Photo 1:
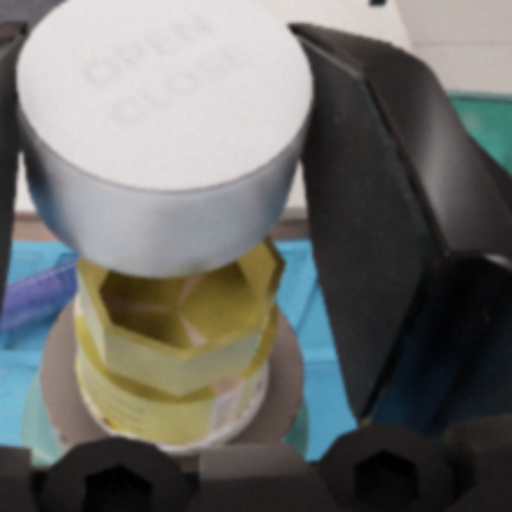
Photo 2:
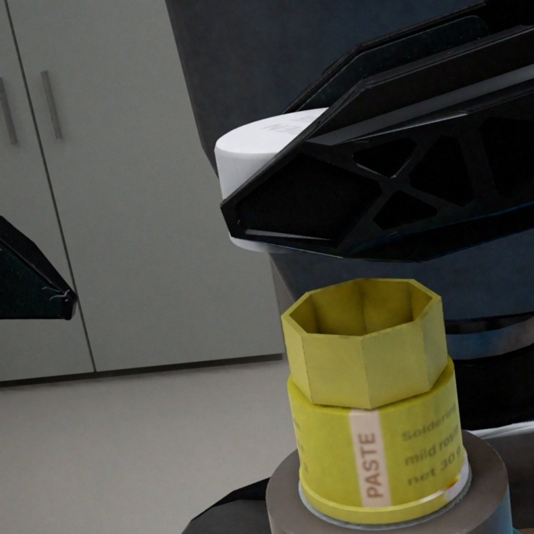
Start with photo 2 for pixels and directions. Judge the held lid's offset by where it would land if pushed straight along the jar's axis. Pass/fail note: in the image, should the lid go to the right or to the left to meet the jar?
To the right
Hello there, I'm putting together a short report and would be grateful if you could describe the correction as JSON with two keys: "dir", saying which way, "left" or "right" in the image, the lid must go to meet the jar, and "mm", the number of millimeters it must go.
{"dir": "right", "mm": 4.4}
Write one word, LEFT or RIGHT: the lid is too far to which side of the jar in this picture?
LEFT
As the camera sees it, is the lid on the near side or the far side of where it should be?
the near side
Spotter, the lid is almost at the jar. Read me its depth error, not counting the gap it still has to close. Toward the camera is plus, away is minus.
+3.5 mm
